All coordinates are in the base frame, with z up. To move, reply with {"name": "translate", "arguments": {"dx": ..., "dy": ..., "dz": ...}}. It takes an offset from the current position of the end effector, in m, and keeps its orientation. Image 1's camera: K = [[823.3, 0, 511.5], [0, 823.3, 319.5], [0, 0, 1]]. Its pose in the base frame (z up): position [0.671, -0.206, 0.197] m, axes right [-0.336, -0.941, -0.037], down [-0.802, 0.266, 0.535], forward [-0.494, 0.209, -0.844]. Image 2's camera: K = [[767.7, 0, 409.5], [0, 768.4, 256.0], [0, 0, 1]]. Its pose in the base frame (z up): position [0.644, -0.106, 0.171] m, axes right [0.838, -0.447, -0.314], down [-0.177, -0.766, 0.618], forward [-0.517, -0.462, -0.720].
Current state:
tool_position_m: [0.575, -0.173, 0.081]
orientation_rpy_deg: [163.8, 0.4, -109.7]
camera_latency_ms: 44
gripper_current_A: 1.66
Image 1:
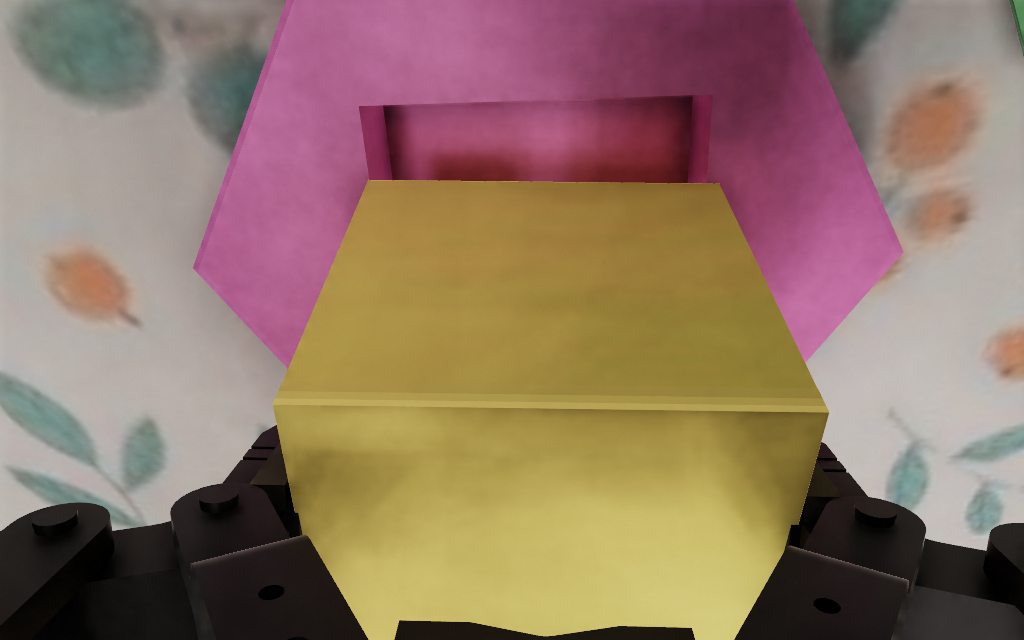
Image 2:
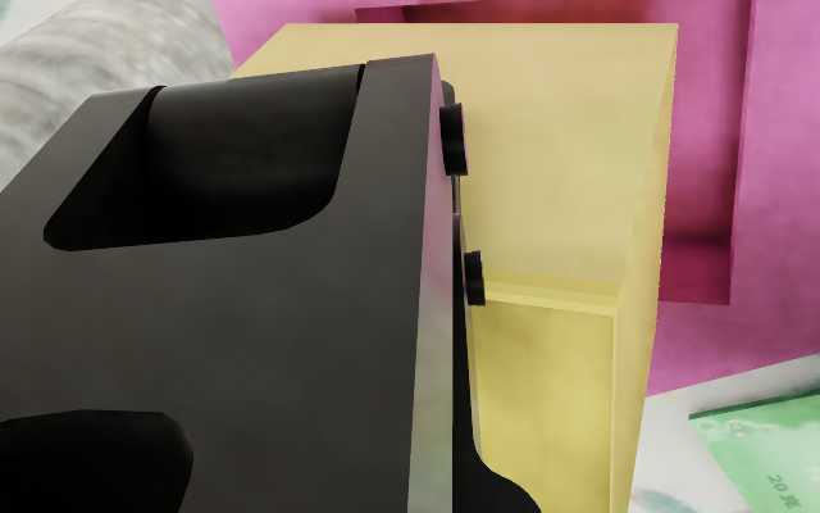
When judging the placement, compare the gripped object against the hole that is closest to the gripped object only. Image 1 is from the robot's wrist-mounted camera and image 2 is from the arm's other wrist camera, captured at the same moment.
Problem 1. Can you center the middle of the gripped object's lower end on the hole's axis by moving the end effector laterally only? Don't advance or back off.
{"name": "translate", "arguments": {"dx": 0.012, "dy": -0.004, "dz": 0.000}}
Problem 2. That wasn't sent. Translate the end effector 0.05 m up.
{"name": "translate", "arguments": {"dx": 0.000, "dy": 0.000, "dz": 0.050}}
